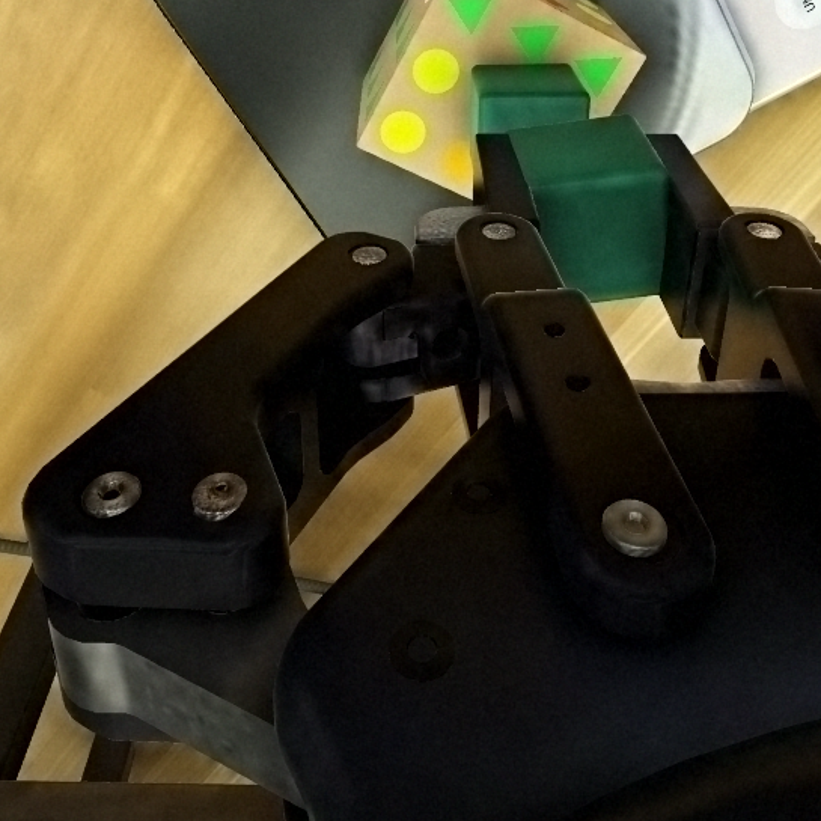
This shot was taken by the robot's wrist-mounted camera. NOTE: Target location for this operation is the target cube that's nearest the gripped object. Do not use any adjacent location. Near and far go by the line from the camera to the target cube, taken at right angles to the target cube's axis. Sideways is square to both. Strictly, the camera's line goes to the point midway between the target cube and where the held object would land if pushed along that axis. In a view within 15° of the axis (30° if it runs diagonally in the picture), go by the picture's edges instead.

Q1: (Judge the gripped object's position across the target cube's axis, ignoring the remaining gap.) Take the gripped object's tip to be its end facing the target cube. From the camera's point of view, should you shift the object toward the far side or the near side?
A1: The far side
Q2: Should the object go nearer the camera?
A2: No
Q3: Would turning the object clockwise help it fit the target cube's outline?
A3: Yes.
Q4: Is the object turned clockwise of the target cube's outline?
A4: No.
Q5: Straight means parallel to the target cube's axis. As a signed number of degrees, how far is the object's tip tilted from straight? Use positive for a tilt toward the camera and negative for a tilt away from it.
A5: +2°
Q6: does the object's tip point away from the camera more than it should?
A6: no
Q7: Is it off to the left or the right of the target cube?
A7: right
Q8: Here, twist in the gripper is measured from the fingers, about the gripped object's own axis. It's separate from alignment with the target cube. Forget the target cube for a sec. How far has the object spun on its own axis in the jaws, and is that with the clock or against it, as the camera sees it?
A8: 8 degrees against the clock
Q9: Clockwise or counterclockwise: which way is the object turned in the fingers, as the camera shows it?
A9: counterclockwise
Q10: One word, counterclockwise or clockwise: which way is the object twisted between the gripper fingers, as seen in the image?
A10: counterclockwise
